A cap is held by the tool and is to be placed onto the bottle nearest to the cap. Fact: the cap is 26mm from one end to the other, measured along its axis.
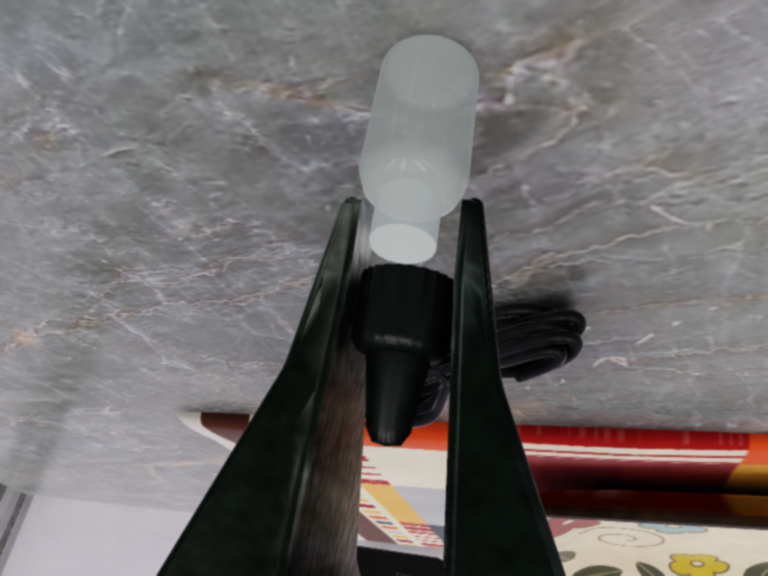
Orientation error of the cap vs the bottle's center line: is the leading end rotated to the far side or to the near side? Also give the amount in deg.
near side, 14.2 degrees
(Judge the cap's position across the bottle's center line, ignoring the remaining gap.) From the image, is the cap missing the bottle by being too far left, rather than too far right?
No
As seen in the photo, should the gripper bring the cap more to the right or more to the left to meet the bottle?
It should bring it more to the left.
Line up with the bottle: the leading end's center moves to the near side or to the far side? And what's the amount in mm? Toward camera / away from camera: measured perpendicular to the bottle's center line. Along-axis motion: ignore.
far side, 3.6 mm
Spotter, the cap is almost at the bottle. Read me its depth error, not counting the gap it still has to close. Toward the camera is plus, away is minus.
+3.6 mm
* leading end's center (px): [409, 280]
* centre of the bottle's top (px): [402, 244]
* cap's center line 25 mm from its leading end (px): [386, 440]
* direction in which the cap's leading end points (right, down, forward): [0.14, -0.95, 0.29]
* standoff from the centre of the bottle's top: 9.1 mm
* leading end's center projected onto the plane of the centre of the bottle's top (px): [416, 234]
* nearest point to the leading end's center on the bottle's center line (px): [395, 289]
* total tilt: 14.2 degrees
